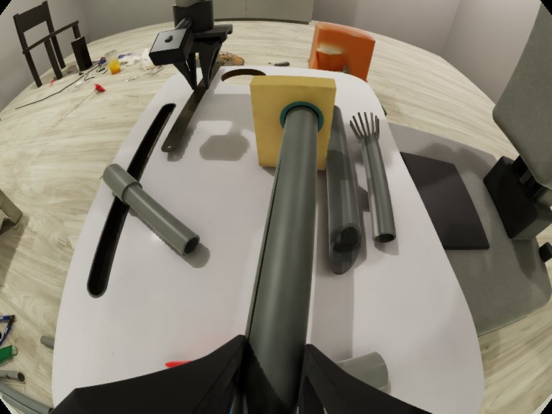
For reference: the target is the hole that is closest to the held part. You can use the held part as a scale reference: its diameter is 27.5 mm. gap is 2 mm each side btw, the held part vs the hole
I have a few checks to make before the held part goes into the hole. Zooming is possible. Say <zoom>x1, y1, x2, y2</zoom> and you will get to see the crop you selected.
<zoom>190, 60, 350, 220</zoom>
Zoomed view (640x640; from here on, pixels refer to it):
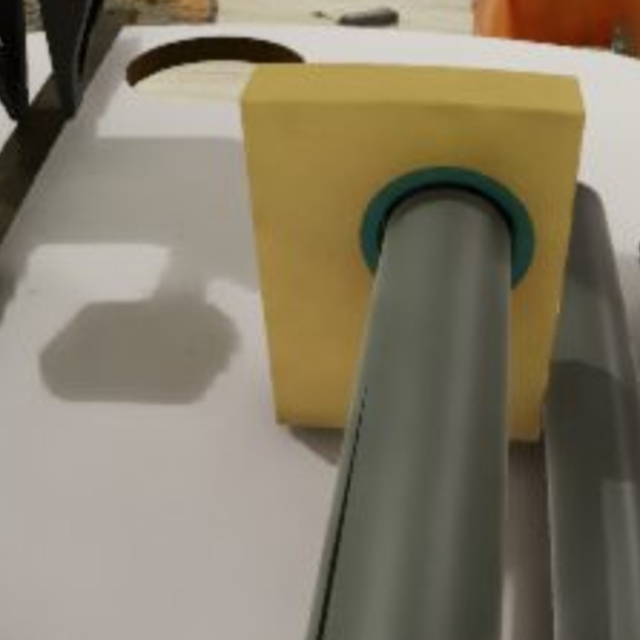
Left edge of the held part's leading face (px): [384, 237]
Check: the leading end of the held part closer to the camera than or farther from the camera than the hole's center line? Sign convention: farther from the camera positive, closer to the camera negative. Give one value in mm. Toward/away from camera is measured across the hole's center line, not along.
-2
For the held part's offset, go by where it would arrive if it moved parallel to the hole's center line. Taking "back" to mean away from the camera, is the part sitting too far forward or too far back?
too far forward
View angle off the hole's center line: 33 deg
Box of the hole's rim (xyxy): [376, 181, 518, 298]
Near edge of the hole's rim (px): [451, 181]
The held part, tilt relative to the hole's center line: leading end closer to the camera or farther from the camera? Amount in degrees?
1 deg farther
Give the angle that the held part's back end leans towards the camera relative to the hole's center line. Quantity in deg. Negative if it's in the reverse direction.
1
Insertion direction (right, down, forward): [0.12, -0.81, 0.58]
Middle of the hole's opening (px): [447, 242]
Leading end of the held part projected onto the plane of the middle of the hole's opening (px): [447, 236]
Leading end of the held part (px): [447, 241]
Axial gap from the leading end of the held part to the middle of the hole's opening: 2 mm
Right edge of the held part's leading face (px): [509, 247]
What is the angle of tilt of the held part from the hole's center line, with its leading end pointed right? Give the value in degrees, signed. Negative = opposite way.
1
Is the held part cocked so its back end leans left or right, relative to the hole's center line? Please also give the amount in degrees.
1 deg left
